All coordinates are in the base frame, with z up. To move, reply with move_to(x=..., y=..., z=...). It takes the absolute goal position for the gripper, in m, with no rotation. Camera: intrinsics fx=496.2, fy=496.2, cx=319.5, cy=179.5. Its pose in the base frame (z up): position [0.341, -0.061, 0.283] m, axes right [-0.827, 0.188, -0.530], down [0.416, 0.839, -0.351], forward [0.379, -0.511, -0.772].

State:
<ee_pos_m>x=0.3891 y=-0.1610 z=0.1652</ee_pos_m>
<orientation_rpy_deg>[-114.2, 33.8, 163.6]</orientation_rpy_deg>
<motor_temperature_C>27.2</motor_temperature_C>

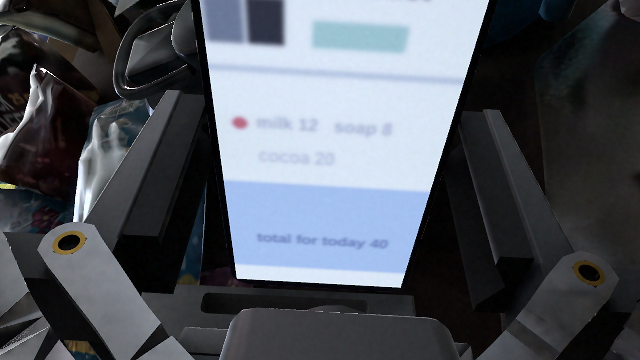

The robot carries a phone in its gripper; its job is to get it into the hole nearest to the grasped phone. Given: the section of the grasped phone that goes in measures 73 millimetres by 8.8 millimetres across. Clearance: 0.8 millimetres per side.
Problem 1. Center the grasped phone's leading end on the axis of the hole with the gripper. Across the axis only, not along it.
move_to(x=0.4005, y=-0.1622, z=0.1736)
